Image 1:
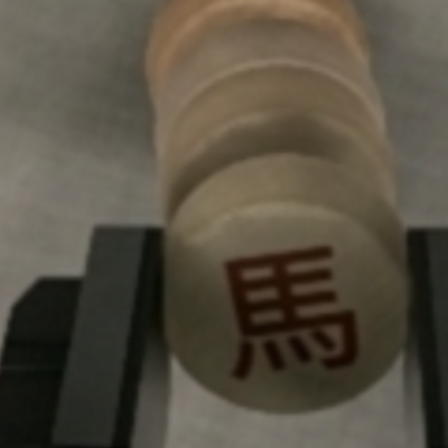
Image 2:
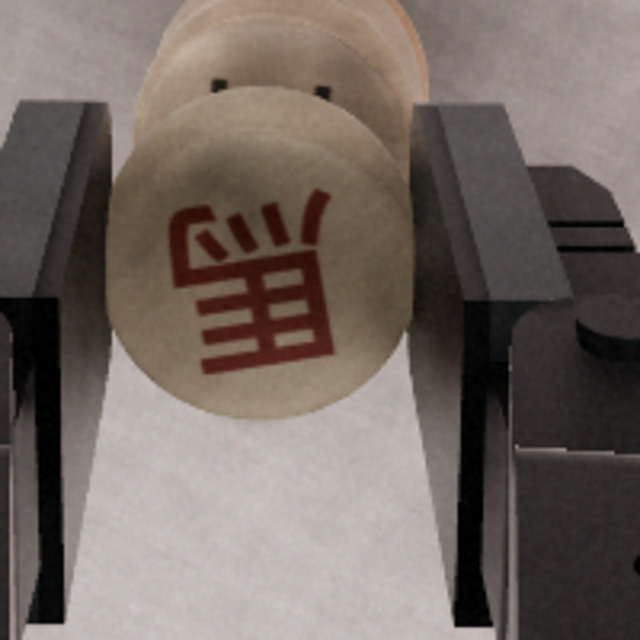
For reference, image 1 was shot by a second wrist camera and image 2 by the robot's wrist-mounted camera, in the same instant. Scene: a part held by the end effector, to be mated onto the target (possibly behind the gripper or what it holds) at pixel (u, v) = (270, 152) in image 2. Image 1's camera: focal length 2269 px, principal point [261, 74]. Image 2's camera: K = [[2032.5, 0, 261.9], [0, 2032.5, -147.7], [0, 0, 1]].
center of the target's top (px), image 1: [280, 212]
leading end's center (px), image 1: [287, 256]
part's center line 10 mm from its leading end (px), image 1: [285, 312]
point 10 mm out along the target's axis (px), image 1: [289, 269]
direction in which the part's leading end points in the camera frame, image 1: [0.02, -0.47, 0.88]
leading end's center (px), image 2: [260, 223]
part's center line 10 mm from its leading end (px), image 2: [259, 278]
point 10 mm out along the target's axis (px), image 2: [258, 191]
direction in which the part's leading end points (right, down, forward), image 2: [0.00, -0.24, 0.97]
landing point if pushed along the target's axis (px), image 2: [273, 178]
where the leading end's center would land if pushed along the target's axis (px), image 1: [277, 194]

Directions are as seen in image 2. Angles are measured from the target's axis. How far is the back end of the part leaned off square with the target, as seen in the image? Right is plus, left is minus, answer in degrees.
7°

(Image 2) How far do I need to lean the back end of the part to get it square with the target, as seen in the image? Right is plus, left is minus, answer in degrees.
-7°

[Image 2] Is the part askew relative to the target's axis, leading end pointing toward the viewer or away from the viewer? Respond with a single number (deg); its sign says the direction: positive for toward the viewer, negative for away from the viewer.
2

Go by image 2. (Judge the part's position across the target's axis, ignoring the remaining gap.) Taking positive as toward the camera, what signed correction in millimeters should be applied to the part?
+2 mm

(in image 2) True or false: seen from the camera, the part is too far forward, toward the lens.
False
